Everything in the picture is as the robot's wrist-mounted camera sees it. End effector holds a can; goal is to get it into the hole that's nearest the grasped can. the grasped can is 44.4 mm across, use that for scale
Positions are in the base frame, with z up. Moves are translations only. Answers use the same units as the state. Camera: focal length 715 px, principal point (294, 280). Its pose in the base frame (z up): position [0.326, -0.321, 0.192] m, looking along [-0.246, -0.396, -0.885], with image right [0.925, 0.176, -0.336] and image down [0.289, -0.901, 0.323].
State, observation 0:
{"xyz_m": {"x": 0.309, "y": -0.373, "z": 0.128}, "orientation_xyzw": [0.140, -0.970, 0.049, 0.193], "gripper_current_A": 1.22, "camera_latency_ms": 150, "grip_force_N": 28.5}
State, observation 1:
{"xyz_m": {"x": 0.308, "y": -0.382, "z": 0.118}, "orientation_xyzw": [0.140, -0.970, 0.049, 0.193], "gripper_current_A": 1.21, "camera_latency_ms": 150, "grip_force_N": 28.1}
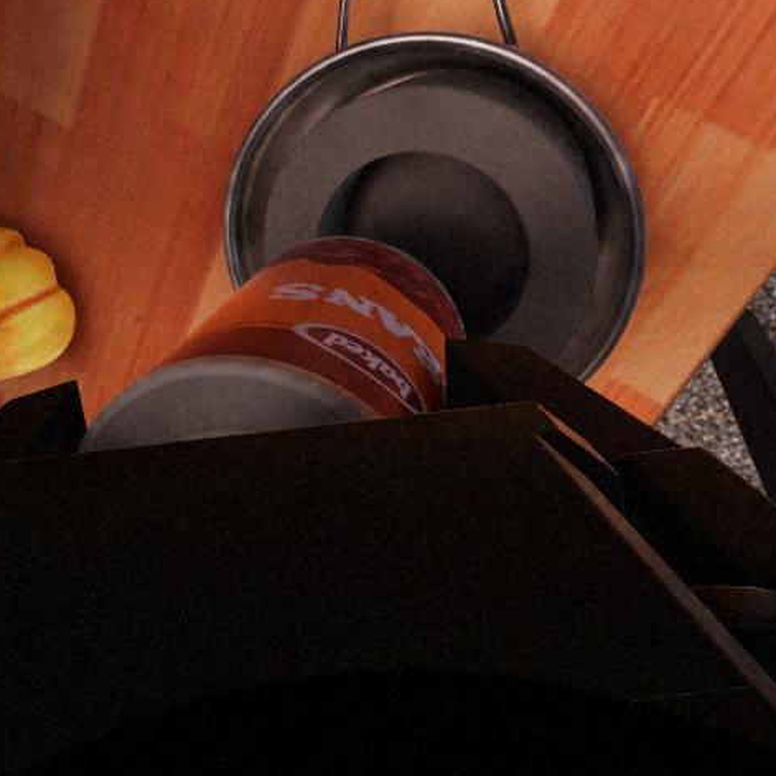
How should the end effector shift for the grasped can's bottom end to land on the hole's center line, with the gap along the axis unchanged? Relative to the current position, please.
{"x": 0.006, "y": 0.013, "z": 0.000}
